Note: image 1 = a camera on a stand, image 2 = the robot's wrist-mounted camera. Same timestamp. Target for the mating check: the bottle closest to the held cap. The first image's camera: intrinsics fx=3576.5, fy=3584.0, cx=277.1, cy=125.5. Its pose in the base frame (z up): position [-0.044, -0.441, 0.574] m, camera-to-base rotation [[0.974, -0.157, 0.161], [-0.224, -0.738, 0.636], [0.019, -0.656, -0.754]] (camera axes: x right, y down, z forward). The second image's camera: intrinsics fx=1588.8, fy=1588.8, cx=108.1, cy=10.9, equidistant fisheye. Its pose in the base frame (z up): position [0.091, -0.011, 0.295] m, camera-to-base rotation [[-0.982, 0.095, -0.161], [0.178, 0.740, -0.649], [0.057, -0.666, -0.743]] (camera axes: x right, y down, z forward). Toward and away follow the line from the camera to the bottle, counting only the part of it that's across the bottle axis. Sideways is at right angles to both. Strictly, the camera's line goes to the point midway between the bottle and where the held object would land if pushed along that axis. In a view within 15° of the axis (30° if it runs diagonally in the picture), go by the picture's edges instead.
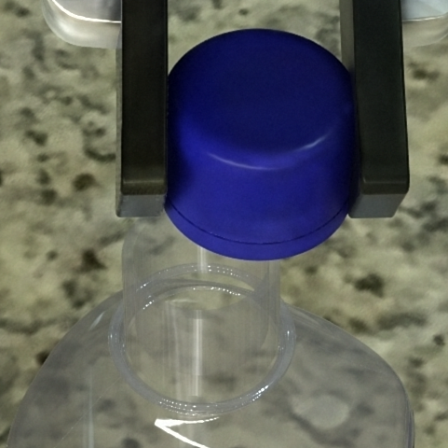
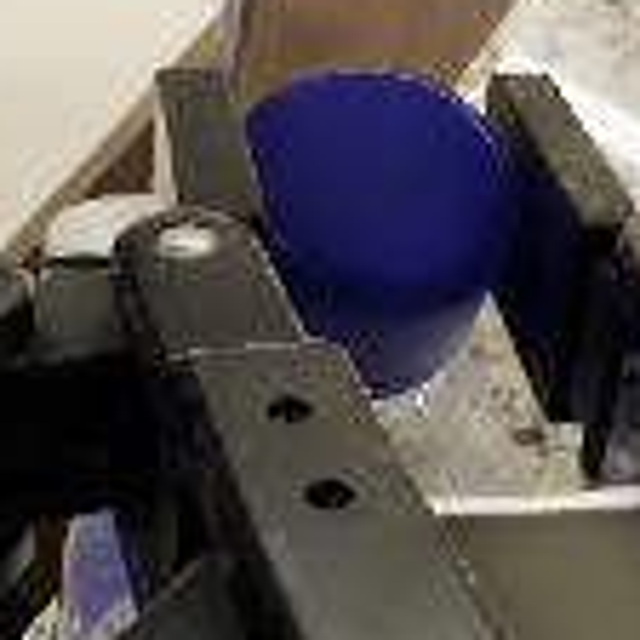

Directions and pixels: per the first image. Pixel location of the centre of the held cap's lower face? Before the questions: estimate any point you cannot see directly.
(255, 189)

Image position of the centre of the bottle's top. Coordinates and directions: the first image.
(201, 255)

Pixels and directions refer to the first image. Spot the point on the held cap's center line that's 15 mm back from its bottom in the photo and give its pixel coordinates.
(259, 122)

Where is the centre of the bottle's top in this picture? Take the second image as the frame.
(388, 360)

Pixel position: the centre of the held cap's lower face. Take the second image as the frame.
(344, 282)

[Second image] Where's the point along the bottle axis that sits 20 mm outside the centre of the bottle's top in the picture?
(425, 270)

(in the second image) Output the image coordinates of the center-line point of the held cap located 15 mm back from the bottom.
(366, 208)

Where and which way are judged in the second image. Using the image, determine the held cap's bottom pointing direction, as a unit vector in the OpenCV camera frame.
[-0.03, 0.64, 0.77]

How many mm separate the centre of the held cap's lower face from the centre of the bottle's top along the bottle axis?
16.7 mm

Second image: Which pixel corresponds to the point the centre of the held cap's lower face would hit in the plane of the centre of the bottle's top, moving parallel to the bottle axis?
(319, 356)

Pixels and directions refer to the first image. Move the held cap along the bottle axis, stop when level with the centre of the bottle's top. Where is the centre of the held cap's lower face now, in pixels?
(254, 256)

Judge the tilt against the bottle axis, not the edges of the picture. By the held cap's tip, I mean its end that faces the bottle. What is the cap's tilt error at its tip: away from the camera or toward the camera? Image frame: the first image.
The tip is off by 2° toward the camera.

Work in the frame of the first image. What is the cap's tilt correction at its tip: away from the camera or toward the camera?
The tip needs 2° away from the camera.

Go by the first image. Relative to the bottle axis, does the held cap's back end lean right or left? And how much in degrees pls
Right, 1°

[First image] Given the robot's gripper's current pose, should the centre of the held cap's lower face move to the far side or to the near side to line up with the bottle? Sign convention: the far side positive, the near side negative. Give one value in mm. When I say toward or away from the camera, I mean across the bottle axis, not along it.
0.0
